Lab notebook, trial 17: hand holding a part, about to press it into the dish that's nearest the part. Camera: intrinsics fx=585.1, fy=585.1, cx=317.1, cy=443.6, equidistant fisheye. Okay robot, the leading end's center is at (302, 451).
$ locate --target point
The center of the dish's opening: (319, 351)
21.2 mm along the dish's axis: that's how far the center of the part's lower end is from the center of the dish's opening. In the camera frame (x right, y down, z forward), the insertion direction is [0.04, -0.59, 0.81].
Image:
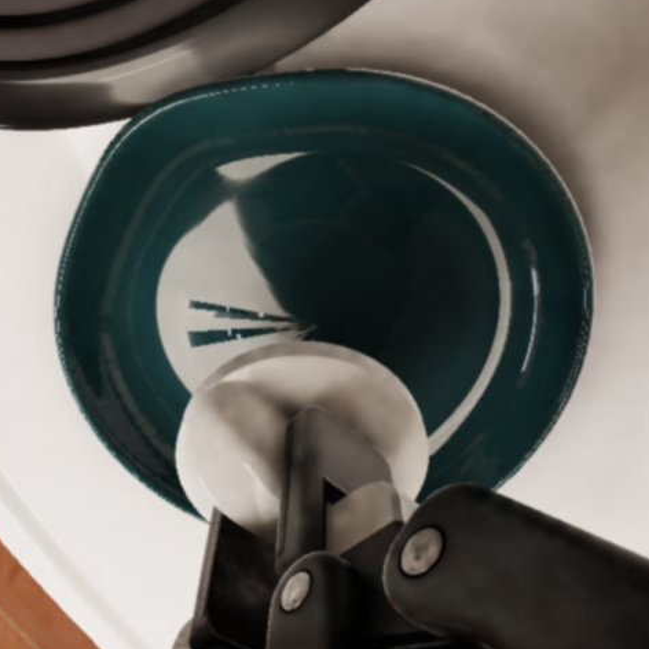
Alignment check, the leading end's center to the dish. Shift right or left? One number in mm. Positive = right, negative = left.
1.8
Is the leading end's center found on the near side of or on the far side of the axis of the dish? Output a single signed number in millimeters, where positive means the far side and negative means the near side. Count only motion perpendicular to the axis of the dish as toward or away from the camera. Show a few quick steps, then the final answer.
Leading end at (302, 451), dish at (319, 351)
Gap along the axis ≈ 21.2 mm
Pushed straight in, it lands at (307, 397)
Its miss has a component of 46.8 px to the far side
Scale that way ≈ 3.8 px/mm
Offset = 46.8 / 3.8 = 12.3 mm
Answer: 12.3
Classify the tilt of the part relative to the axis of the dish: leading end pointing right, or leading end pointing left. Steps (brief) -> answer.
Leading end at (302, 451)
10 mm back along its center line: (302, 483)
If it were straight, that would be at (299, 482)
The difference has a component of 3.5 px right
At about 5.23 px/mm, that's 3.5 / 5.23 = 0.7 mm
Its tail end leans asin(0.7 / 10) = 4° that way, so its leading end points left
Answer: left
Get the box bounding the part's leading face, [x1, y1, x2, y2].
[181, 341, 423, 536]
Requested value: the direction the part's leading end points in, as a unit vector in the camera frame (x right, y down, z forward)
[-0.03, -0.60, 0.80]
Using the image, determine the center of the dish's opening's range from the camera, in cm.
13.1 cm
